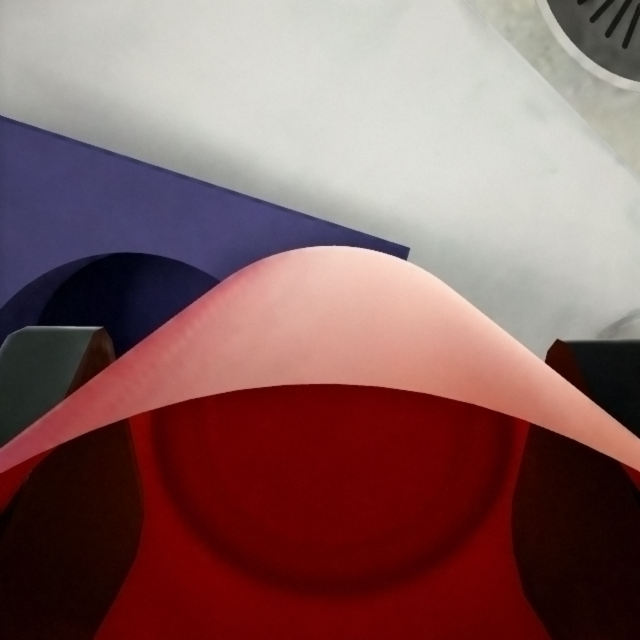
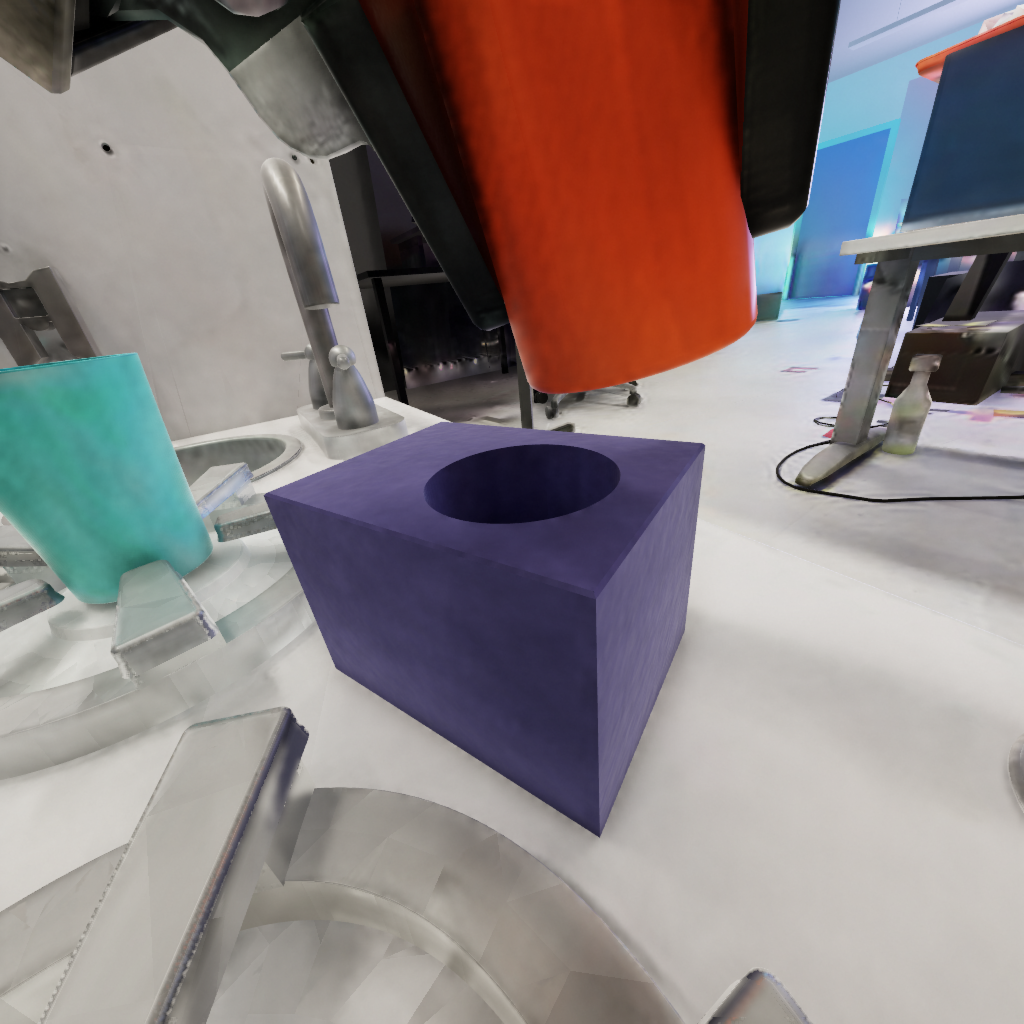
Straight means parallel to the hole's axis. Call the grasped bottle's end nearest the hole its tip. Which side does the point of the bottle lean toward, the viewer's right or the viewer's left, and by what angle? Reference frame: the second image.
The viewer's right, 12°
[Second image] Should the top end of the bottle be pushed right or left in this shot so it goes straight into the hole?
Right.
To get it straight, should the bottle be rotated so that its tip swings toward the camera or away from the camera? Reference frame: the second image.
Toward the camera
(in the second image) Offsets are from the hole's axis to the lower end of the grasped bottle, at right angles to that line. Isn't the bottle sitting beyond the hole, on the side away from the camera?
No
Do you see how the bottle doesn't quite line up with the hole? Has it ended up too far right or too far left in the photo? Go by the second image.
It's ended up too far right.
